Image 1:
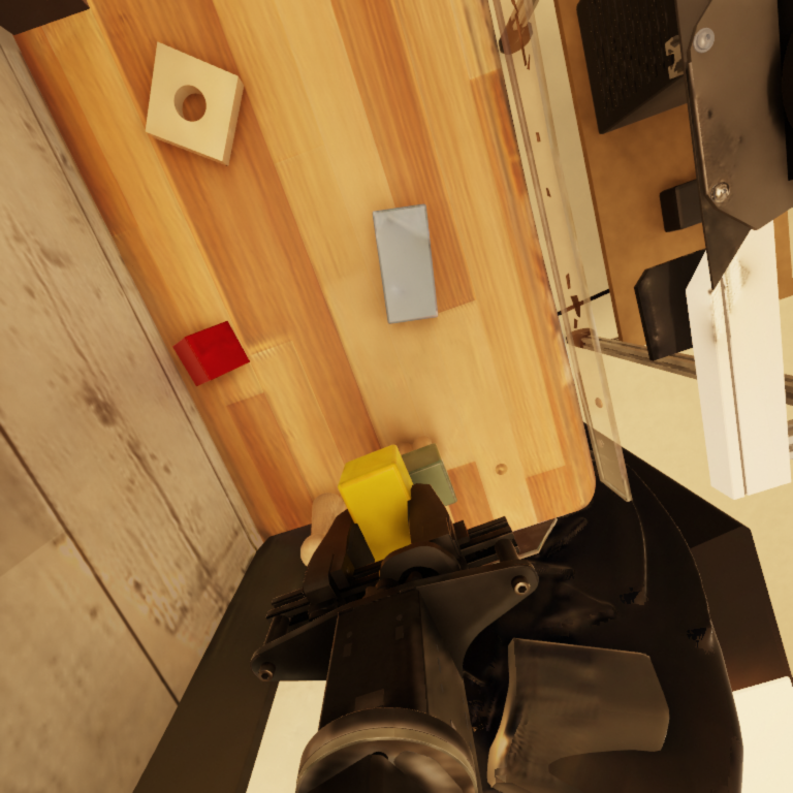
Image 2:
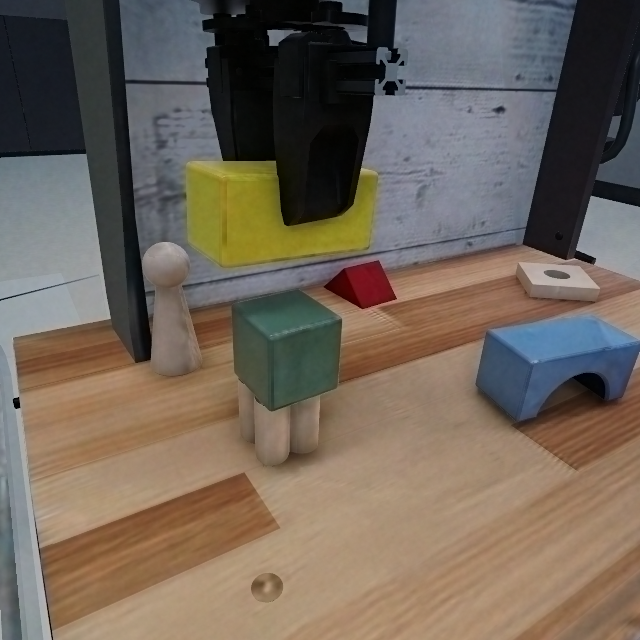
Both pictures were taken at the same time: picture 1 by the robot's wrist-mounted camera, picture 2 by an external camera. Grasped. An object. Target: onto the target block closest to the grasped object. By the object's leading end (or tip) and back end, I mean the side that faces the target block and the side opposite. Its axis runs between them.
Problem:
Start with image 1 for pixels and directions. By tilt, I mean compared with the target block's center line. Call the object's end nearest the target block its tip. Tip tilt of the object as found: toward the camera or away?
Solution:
As found, the tip is tilted 3° away from the camera.

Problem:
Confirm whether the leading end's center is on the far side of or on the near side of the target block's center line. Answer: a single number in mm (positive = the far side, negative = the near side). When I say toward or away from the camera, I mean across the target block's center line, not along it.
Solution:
-4.0

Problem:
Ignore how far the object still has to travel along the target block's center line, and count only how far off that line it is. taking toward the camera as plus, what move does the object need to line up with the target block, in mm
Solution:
-4.0 mm

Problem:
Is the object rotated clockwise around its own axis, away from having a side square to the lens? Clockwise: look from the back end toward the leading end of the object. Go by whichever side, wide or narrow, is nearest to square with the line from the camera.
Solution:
No

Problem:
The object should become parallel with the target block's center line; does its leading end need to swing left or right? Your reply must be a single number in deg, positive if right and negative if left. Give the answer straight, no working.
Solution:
-1

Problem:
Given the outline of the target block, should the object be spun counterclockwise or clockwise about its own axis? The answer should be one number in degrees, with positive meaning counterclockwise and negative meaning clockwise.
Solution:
-1
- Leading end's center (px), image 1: [392, 502]
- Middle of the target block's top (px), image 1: [426, 490]
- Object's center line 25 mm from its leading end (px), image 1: [391, 527]
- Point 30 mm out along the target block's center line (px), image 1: [432, 520]
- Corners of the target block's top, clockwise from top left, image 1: [393, 478], [442, 460], [458, 503], [411, 520]
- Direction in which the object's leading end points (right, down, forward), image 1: [0.00, -0.21, 0.98]
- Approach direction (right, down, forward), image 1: [-0.03, -0.25, 0.97]
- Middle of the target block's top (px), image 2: [285, 309]
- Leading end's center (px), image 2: [282, 248]
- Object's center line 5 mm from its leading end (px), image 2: [282, 234]
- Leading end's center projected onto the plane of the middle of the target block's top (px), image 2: [281, 286]
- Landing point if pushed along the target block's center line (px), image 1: [391, 488]

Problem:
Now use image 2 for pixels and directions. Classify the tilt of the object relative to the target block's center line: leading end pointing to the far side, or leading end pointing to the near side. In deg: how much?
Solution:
Near side, 2°

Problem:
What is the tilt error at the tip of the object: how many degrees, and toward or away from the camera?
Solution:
2° toward the camera
